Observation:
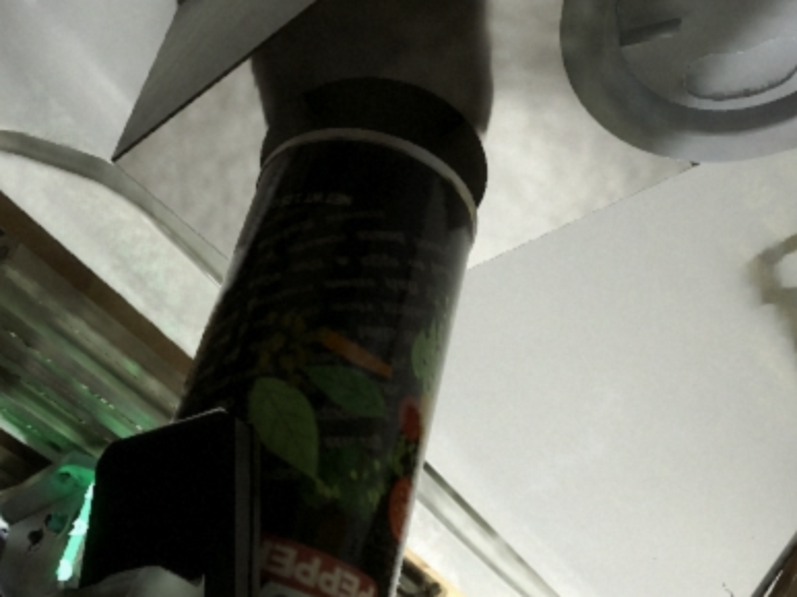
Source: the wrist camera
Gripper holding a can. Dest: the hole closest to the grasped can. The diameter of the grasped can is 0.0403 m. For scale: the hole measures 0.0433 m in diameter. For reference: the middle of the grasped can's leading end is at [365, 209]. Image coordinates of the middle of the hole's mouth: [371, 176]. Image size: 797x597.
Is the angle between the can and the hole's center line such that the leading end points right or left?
right

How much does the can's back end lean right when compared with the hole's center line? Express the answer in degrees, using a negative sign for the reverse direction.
-5

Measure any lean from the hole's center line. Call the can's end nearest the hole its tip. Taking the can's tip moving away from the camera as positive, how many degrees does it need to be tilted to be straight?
9°

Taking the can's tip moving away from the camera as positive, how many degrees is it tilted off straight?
-9°

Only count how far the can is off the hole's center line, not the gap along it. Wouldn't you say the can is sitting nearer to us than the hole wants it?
Yes
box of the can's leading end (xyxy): [259, 126, 477, 276]
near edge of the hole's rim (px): [388, 78]
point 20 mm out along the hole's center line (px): [358, 250]
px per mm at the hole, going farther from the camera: 4.1
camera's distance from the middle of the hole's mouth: 17.4 cm
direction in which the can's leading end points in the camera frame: [0.27, -0.85, 0.45]
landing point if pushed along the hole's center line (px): [373, 166]
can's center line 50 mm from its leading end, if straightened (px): [326, 439]
